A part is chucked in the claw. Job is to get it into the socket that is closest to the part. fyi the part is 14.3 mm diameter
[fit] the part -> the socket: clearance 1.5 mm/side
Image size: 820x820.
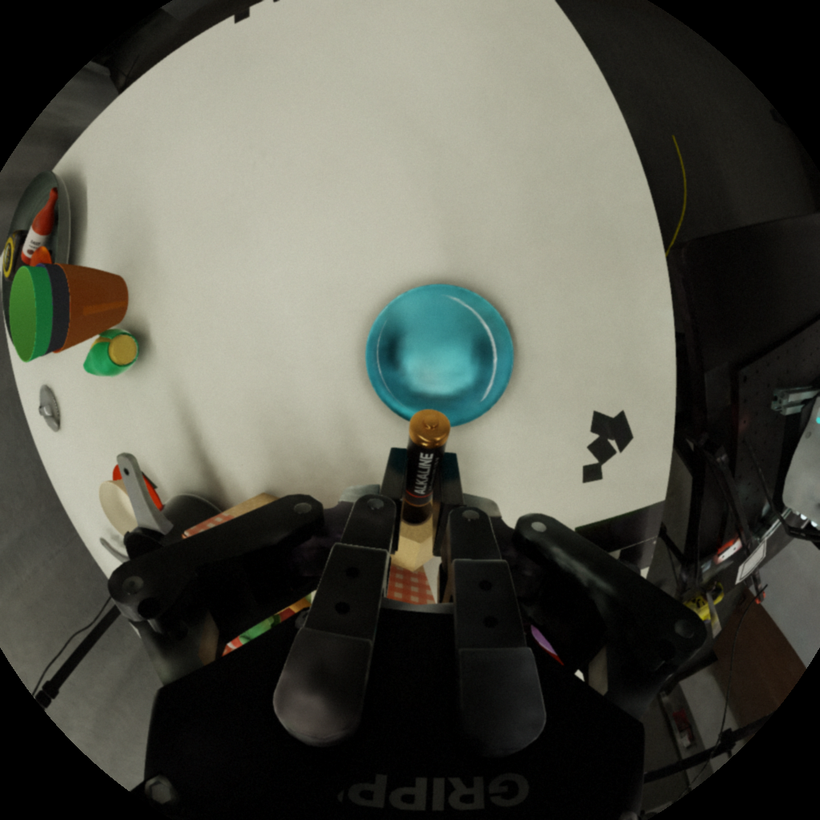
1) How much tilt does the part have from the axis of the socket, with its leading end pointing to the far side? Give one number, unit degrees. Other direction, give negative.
0
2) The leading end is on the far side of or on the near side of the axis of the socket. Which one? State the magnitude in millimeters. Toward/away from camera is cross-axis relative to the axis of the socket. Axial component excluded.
7 mm to the near side
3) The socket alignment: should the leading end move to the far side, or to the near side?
far side
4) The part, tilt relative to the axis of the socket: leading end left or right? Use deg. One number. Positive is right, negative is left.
0
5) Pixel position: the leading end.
(417, 493)
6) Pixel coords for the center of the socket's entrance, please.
(414, 509)
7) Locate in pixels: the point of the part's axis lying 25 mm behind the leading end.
(423, 462)
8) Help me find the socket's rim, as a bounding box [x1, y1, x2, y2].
[398, 495, 430, 523]
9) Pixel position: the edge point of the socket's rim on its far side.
(416, 495)
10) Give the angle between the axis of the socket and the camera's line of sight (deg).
27
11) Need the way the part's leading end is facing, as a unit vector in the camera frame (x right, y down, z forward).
[-0.07, 0.69, 0.72]
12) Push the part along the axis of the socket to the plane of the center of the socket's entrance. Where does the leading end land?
(413, 520)
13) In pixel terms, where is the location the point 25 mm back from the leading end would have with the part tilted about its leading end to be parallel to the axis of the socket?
(422, 462)
